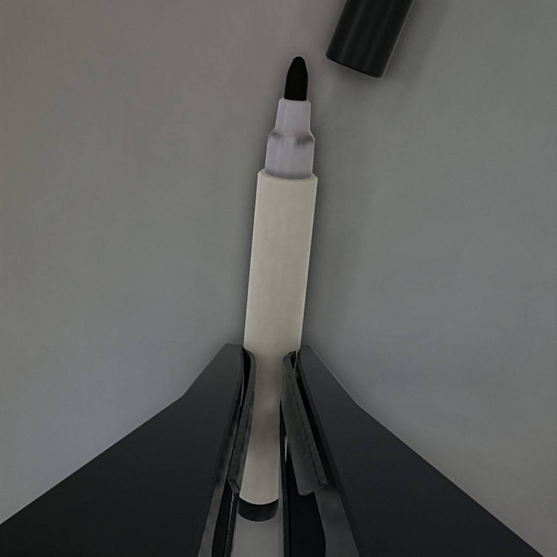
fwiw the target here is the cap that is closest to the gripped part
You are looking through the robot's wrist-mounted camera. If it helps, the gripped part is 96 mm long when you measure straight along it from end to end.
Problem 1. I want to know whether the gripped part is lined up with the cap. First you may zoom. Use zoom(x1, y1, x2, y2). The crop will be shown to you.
zoom(190, 0, 450, 260)
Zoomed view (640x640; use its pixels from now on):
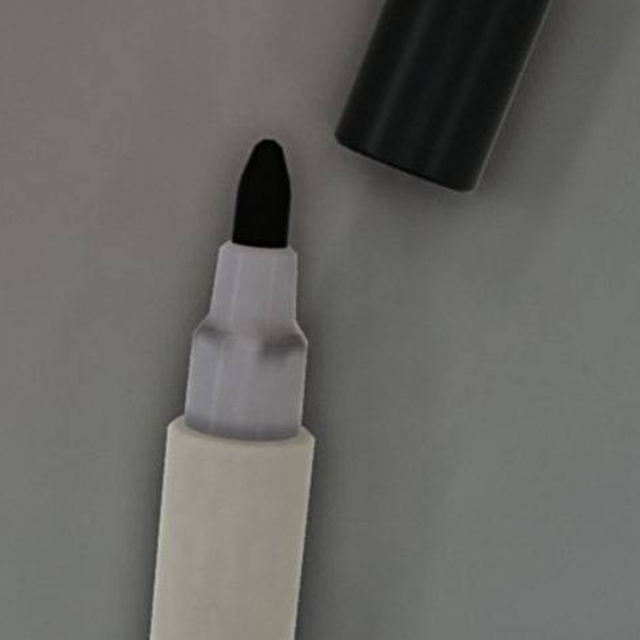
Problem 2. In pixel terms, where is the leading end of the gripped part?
(269, 139)
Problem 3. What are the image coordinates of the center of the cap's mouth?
(402, 167)
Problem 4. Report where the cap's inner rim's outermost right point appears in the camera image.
(461, 190)
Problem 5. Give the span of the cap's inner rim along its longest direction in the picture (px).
127 px
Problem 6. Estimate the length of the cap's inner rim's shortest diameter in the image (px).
5 px
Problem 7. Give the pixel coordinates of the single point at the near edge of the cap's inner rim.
(403, 170)
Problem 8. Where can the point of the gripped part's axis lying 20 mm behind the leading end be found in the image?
(242, 426)
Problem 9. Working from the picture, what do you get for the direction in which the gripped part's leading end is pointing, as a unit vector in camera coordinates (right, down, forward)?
[0.09, -0.92, -0.38]
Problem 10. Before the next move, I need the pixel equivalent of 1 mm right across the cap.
14.2
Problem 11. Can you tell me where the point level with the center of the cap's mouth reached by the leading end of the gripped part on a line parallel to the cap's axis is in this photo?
(276, 119)
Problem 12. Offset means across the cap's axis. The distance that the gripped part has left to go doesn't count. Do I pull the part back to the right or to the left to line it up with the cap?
right
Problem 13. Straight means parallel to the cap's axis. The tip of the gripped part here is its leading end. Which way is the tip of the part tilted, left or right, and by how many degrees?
Left, 15 degrees
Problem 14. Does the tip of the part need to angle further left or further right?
Further right
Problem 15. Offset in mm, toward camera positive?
3 mm
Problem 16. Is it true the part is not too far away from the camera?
Yes
